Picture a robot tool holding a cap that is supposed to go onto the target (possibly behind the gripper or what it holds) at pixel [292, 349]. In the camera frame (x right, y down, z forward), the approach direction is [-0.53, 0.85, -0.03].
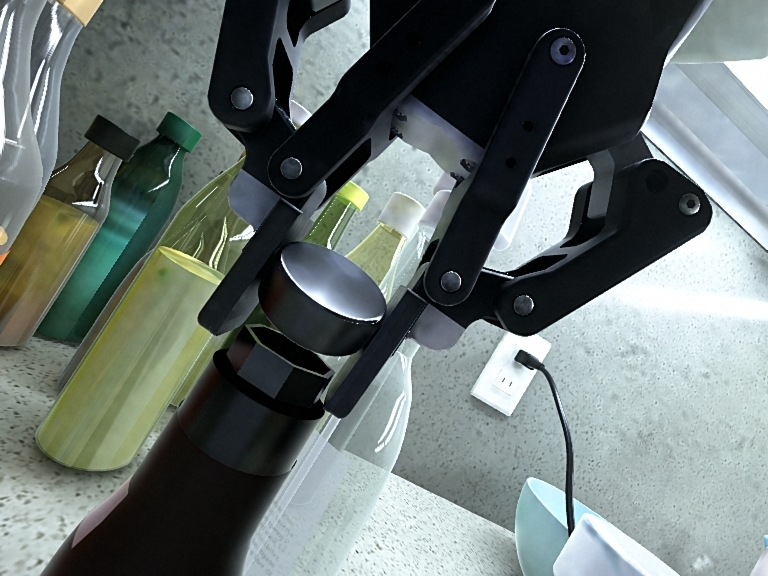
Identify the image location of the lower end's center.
(314,312)
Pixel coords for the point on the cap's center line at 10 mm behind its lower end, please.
(332,285)
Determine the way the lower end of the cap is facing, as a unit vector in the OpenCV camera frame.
[-0.55, 0.74, 0.40]
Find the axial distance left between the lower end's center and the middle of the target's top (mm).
11
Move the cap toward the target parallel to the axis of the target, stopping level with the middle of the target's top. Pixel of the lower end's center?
(292,347)
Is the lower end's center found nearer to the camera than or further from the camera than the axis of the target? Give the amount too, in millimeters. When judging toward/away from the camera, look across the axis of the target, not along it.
3 mm further
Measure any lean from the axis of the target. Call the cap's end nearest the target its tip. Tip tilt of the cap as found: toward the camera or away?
As found, the tip is tilted 26° away from the camera.
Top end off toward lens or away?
toward
